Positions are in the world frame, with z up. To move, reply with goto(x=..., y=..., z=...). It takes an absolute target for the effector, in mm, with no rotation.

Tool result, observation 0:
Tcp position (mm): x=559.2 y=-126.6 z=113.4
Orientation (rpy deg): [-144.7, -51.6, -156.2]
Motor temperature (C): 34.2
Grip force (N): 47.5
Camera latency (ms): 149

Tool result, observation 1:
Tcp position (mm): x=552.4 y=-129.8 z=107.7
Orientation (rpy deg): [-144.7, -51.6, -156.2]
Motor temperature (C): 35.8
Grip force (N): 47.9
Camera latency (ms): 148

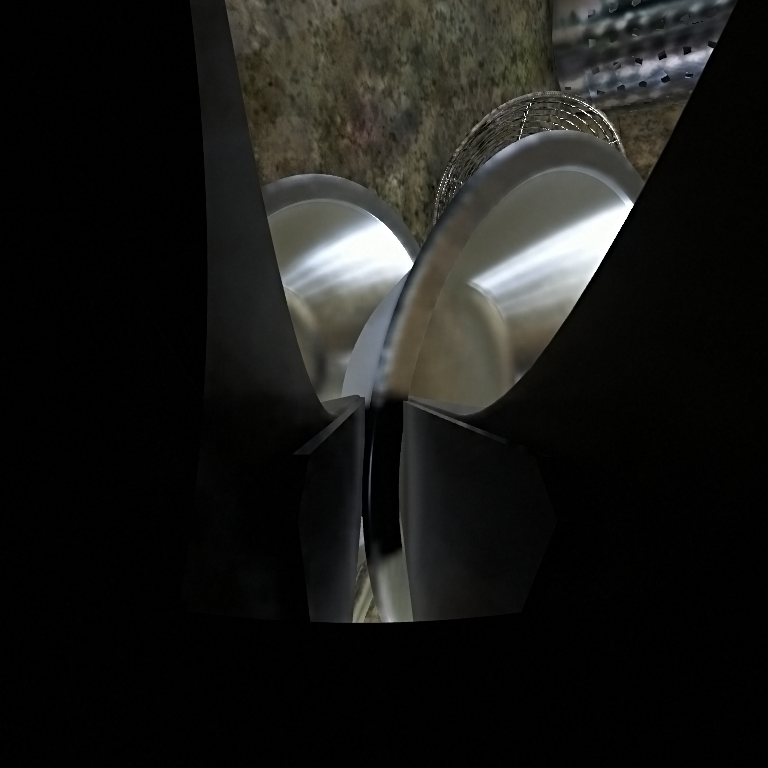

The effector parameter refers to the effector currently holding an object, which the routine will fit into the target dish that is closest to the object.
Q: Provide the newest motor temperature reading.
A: 35.8 C
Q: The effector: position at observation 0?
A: x=559.2 y=-126.6 z=113.4
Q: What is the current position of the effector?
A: x=552.4 y=-129.8 z=107.7
